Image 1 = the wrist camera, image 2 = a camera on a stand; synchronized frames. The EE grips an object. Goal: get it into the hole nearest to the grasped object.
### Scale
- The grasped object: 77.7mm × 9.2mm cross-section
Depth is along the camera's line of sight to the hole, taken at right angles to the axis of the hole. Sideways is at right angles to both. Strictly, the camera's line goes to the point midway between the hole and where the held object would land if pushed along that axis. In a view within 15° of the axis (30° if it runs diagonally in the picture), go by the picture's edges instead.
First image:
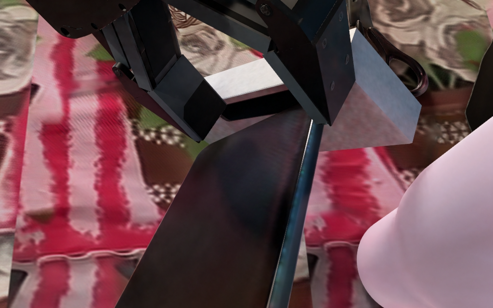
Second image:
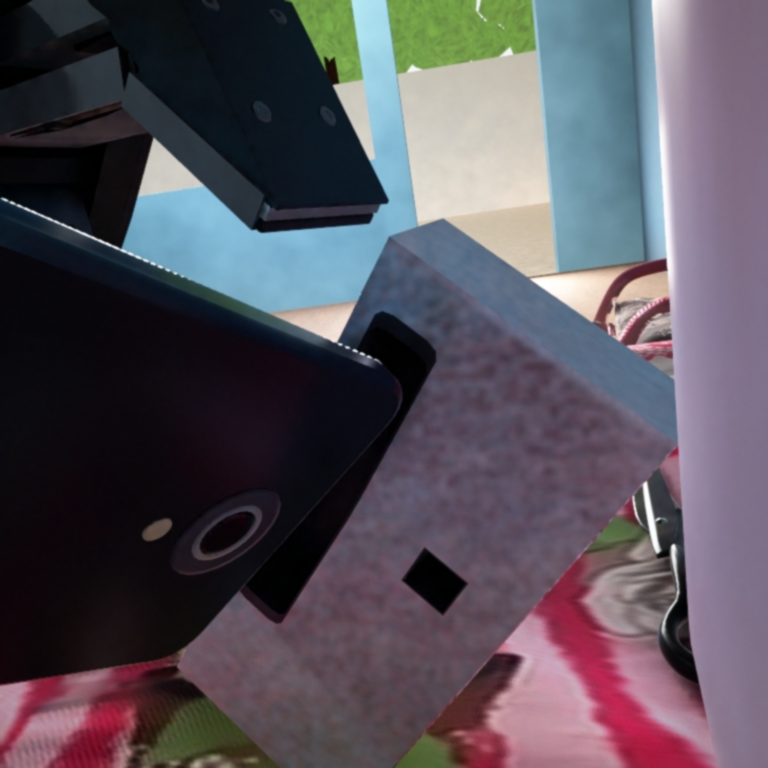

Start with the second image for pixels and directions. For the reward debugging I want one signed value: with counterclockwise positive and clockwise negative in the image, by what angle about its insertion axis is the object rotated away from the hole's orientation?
-3°
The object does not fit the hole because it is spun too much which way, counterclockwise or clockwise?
clockwise
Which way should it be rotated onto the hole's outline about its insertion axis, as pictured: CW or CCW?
CCW
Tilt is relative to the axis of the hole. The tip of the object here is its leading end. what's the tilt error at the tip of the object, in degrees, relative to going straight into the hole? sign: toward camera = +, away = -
-19°
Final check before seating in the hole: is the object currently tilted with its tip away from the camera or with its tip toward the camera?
It is tilted with its tip 19° away from the camera.
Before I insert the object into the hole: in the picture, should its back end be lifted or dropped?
Dropped
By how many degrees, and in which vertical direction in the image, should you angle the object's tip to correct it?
23° up
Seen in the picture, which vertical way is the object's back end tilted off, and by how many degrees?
Up, 23°
